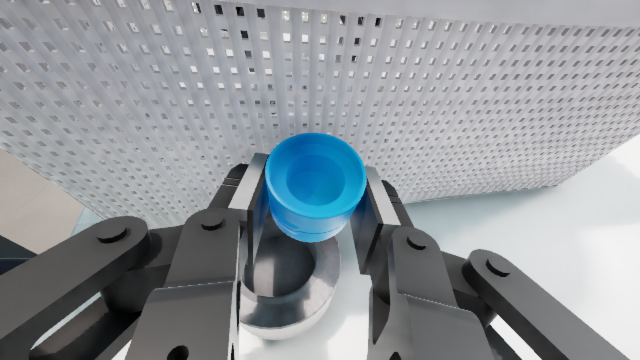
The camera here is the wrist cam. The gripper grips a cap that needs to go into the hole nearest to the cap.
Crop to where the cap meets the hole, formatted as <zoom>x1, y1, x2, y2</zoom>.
<zoom>170, 120, 410, 360</zoom>
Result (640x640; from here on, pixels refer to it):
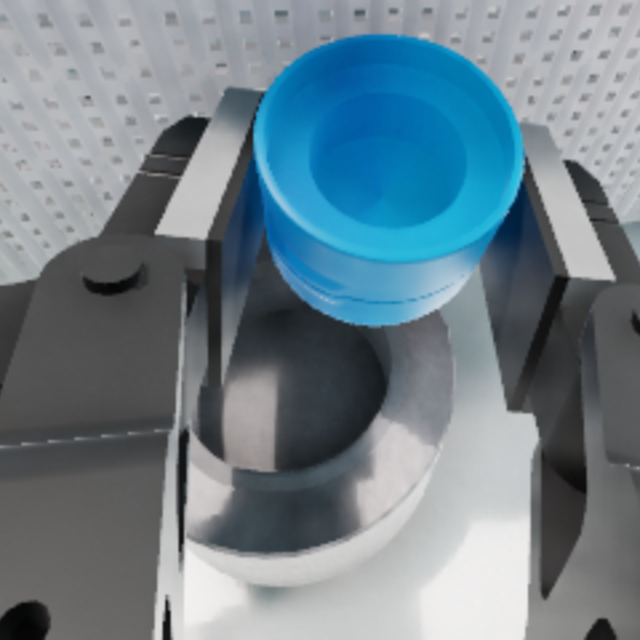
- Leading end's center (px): (376, 224)
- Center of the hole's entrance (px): (287, 362)
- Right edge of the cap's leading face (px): (480, 222)
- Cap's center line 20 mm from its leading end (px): (389, 154)
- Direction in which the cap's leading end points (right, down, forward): [-0.12, 0.54, 0.84]
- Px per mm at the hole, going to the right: 6.1
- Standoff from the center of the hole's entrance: 22.1 mm
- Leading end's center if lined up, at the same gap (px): (277, 299)
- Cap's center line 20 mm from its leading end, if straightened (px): (382, 139)
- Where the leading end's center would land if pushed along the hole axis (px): (371, 293)

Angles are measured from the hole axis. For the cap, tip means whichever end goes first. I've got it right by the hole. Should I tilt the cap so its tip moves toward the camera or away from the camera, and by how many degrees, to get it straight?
Tip toward the camera, 7°

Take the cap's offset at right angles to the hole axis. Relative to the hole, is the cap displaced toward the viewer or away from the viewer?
Away from the viewer

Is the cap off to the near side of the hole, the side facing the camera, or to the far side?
far

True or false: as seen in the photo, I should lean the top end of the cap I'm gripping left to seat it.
True

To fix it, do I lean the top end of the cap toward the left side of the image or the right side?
Left side
